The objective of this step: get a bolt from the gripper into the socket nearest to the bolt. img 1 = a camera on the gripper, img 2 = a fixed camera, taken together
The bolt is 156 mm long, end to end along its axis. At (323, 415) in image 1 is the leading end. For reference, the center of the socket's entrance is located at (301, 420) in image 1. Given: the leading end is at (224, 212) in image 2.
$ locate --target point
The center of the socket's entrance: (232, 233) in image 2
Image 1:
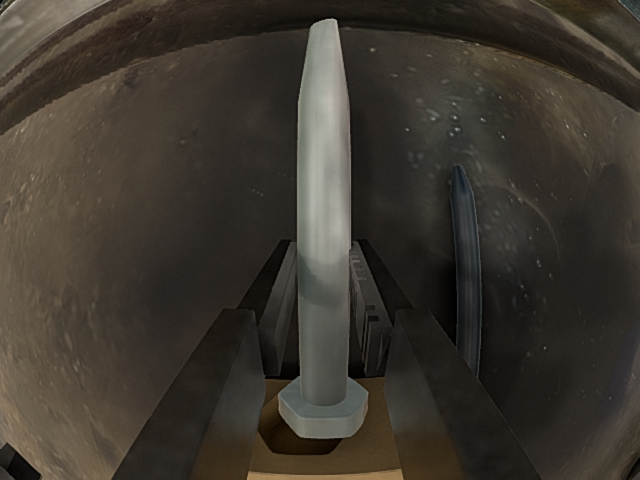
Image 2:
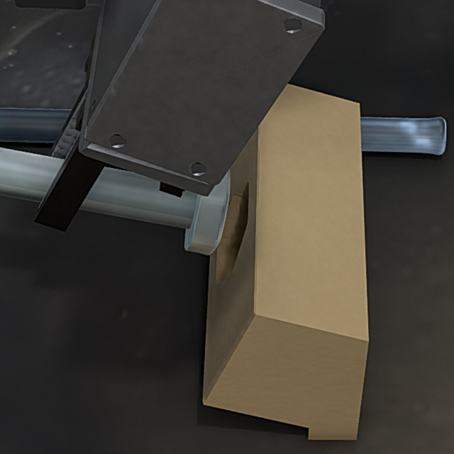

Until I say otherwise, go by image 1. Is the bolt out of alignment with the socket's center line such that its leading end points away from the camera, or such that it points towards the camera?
Towards

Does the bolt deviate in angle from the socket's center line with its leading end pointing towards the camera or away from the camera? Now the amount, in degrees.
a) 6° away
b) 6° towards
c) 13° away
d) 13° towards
b

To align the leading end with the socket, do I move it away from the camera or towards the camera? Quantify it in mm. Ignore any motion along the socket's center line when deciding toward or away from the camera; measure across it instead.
Away, 1 mm

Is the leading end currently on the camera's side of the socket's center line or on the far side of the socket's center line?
Camera's side

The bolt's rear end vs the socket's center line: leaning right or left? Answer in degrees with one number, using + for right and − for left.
+1
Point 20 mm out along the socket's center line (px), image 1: (298, 386)
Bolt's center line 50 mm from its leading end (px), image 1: (324, 301)
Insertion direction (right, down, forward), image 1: [0.02, 0.98, 0.18]
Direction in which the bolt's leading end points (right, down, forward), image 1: [0.00, 1.00, 0.07]
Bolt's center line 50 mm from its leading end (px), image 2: (95, 188)
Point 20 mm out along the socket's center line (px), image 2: (181, 221)
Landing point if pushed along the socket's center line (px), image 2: (233, 214)
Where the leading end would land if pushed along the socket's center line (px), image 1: (323, 421)
